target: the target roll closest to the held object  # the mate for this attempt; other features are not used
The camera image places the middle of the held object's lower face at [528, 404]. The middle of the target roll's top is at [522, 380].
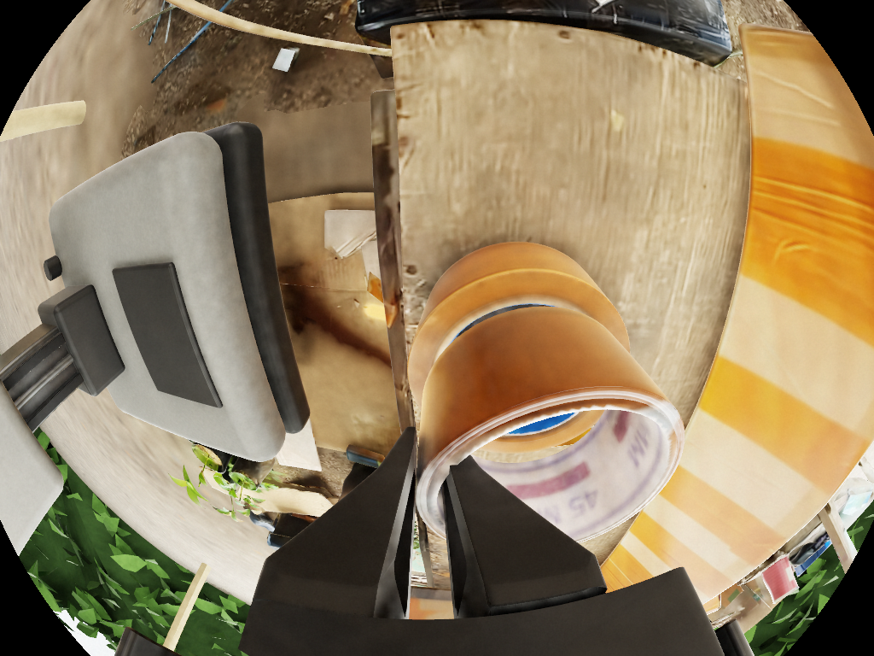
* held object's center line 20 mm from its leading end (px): [538, 440]
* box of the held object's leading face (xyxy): [422, 306, 625, 470]
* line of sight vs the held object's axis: 43°
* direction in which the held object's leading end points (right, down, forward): [0.04, -0.47, 0.88]
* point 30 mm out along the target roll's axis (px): [529, 427]
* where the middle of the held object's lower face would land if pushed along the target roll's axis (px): [524, 378]

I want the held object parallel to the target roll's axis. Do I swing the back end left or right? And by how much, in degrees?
4° left

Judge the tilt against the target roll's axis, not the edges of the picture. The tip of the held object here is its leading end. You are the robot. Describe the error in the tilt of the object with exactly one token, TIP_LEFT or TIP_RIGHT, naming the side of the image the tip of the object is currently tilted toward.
TIP_LEFT

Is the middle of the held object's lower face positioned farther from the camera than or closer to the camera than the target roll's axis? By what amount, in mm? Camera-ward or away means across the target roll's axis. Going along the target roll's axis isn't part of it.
1 mm closer

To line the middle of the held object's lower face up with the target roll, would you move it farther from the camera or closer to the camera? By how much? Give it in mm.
1 mm farther

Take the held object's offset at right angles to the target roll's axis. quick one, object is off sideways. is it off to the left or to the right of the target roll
to the right

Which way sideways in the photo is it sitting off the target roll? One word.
right
